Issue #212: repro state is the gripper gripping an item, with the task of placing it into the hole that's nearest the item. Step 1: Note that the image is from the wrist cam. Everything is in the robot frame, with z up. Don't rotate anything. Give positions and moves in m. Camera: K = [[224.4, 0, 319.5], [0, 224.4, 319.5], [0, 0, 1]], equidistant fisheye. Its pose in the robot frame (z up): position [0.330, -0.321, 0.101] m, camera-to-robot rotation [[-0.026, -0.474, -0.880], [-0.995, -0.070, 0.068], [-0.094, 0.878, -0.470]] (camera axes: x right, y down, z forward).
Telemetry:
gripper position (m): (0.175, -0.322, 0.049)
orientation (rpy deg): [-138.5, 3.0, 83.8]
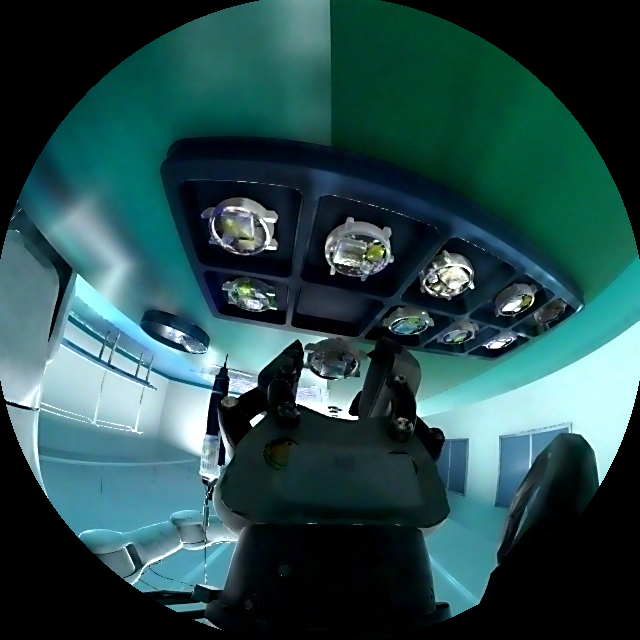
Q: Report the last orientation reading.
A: [-138.5, 3.0, 83.8]
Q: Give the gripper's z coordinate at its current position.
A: 0.049
